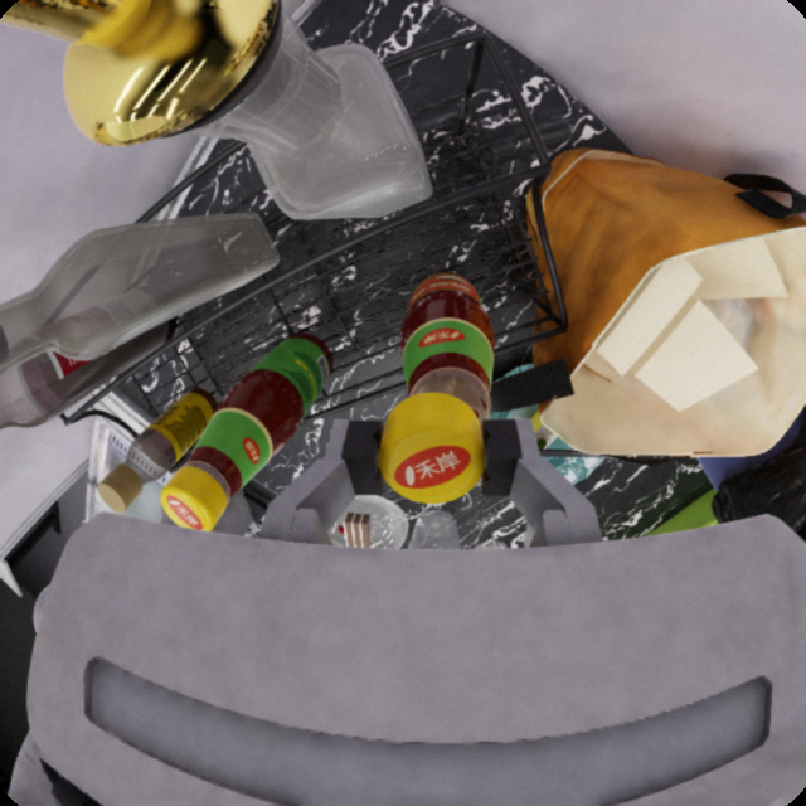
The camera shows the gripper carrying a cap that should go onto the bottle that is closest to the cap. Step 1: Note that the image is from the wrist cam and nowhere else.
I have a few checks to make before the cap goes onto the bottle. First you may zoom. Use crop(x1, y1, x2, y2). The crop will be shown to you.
crop(330, 350, 540, 560)
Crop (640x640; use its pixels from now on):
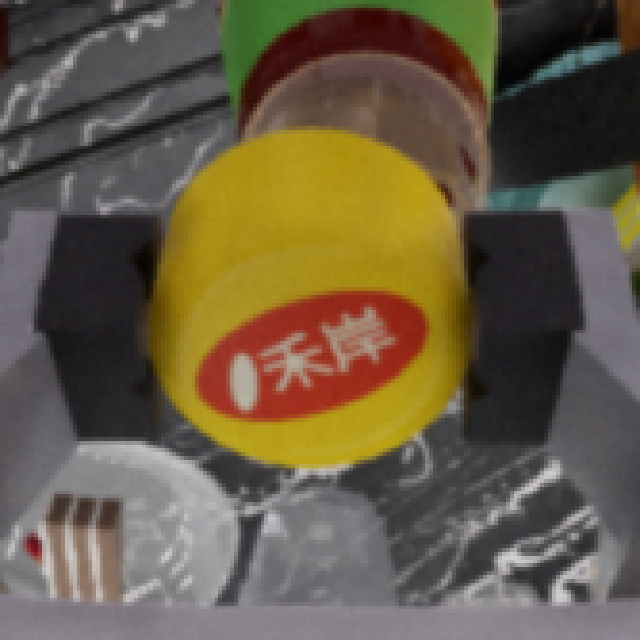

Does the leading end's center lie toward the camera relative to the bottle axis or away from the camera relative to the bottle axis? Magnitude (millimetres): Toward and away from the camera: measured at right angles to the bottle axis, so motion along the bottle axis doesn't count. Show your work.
Leading end at (312, 259), bottle at (366, 249)
Gap along the axis ≈ 2.7 mm
Pushed straight on, it lands at (313, 245)
Its miss has a component of 3.8 px toward the camera
Scale that way ≈ 7.96 px/mm
Offset = 3.8 / 7.96 = 0.5 mm
So: toward, 0.5 mm

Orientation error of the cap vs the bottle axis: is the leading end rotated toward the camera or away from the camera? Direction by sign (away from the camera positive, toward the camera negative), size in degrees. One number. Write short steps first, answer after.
Leading end at (312, 259)
10 mm back along its center line: (310, 314)
If it were straight, that would be at (310, 313)
The difference has a component of 1.2 px away from the camera
At about 8.38 px/mm, that's 1.2 / 8.38 = 0.1 mm
Its tail end leans asin(0.1 / 10) = 1° that way, so its leading end points toward the camera
So: -1
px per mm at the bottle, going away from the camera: 7.9
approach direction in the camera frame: [0.09, -0.46, 0.88]
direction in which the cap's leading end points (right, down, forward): [0.08, -0.47, 0.88]
